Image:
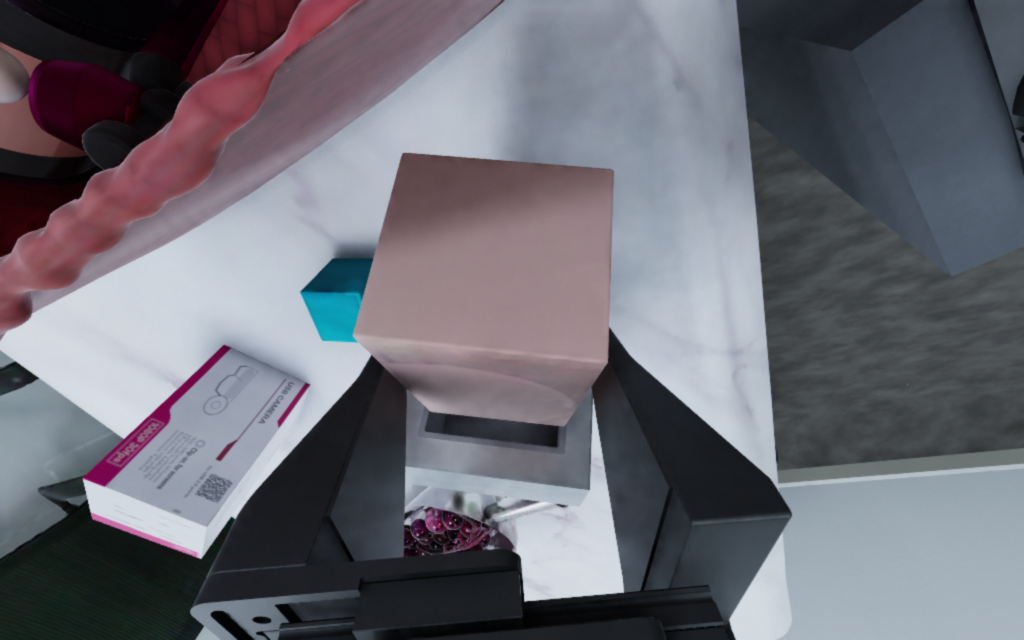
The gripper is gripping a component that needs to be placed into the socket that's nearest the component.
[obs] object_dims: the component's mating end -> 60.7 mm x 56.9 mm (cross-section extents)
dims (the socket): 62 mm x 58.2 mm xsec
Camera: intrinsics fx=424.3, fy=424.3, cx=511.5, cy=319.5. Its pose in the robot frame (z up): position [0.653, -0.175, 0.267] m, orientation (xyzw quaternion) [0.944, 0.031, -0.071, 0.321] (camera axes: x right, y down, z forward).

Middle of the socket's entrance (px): (499, 380)
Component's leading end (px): (504, 358)
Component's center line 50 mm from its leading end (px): (500, 317)
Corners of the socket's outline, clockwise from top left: (450, 323), (567, 334), (559, 447), (424, 431)
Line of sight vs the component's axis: 17.2°
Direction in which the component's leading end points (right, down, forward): [0.01, 0.38, 0.93]
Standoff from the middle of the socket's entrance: 13 mm
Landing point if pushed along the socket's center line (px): (505, 369)

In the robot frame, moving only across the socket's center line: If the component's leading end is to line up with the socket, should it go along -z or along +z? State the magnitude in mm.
+z, 6 mm

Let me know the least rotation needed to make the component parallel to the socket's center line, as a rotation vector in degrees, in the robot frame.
[-9, -1, 3]

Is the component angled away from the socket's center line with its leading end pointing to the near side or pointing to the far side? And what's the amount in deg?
Far side, 9.3°

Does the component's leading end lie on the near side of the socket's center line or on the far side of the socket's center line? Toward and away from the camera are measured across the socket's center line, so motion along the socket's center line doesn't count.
Far side

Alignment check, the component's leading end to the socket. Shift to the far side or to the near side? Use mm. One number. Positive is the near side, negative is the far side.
5

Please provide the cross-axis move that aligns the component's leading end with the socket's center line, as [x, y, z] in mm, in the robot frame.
[-2.1, -2.1, 5.5]
